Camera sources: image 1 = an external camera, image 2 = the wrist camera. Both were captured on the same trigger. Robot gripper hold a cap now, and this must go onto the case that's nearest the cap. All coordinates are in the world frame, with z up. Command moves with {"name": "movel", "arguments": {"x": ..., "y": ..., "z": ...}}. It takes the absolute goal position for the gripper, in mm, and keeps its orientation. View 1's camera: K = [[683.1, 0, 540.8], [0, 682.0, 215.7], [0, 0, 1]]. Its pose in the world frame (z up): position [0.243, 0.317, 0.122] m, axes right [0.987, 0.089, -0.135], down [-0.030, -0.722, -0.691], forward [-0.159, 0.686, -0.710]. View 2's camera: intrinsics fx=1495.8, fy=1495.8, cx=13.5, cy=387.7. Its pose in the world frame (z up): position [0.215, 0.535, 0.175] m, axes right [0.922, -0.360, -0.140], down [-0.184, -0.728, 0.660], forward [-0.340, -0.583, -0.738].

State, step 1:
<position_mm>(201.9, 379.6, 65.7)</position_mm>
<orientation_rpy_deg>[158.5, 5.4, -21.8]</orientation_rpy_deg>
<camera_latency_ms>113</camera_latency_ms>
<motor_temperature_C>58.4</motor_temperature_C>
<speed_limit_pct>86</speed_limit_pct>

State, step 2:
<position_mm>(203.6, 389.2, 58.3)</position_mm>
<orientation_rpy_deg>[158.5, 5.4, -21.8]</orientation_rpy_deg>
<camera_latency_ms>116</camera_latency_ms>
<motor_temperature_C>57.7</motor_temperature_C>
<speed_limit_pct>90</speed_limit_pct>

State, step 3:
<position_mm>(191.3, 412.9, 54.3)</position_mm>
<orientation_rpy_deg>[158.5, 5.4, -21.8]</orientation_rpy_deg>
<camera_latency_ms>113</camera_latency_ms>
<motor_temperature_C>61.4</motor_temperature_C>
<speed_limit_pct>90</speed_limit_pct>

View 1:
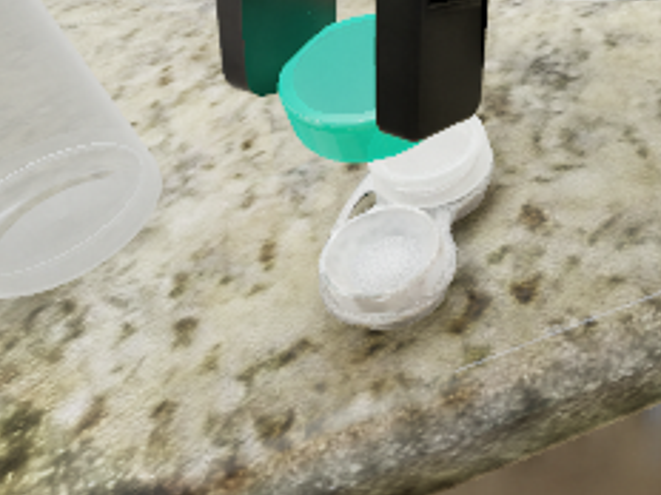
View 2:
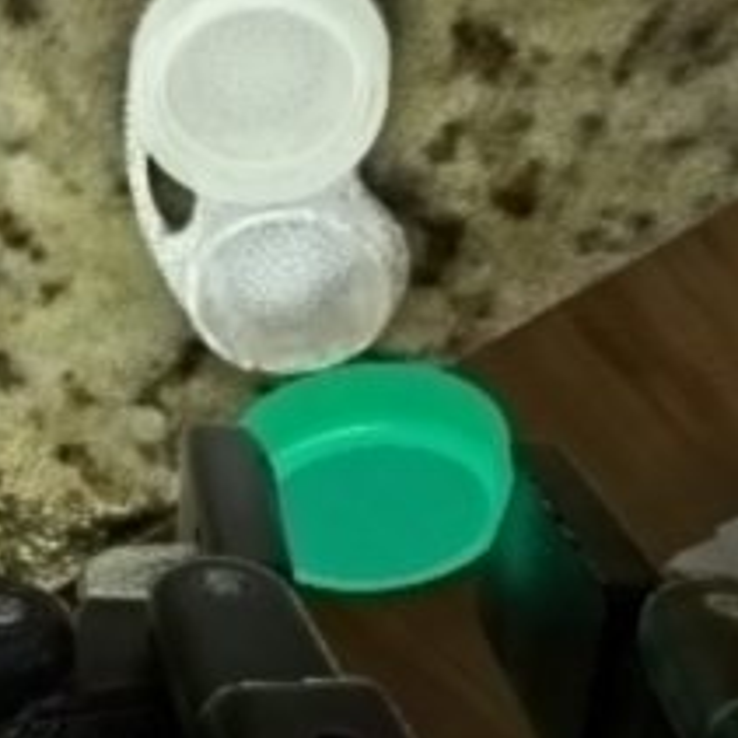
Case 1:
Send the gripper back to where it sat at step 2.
{"name": "movel", "arguments": {"x": 203.6, "y": 389.2, "z": 58.3}}

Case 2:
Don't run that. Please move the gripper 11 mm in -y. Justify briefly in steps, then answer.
Now at (191.3, 412.9, 54.3)
Move by (0.0, -11.0, 0.0)
x: 191.3 + 0.0 = 191.3
y: 412.9 - 11.0 = 401.9
z: 54.3 + 0.0 = 54.3
=> {"name": "movel", "arguments": {"x": 191.3, "y": 401.9, "z": 54.3}}

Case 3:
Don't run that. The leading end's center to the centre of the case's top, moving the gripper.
{"name": "movel", "arguments": {"x": 181.5, "y": 408.8, "z": 17.2}}
